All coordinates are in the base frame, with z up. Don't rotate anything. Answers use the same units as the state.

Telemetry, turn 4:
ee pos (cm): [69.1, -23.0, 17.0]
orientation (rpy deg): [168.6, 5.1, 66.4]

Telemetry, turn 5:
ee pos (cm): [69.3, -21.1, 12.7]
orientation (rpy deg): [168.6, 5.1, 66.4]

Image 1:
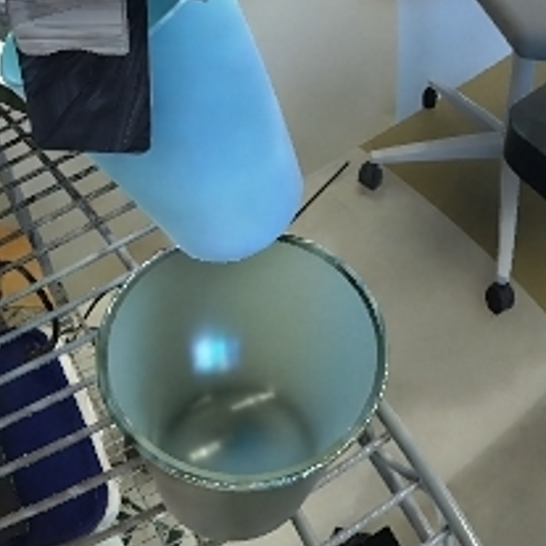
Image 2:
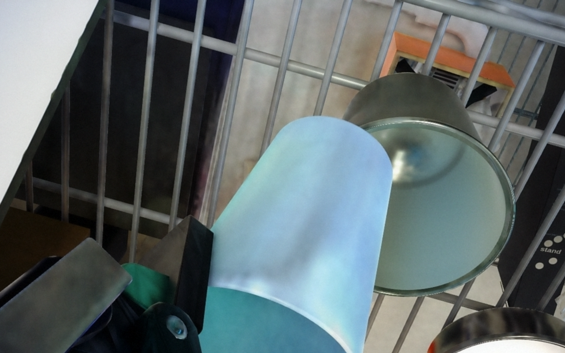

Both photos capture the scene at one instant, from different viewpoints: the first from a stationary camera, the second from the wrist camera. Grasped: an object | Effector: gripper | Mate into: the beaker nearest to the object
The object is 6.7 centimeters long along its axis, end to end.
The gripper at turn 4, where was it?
[69.1, -23.0, 17.0]
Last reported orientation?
[168.6, 5.1, 66.4]
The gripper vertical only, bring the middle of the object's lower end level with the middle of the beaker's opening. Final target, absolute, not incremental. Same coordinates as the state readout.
[69.3, -21.1, 11.6]
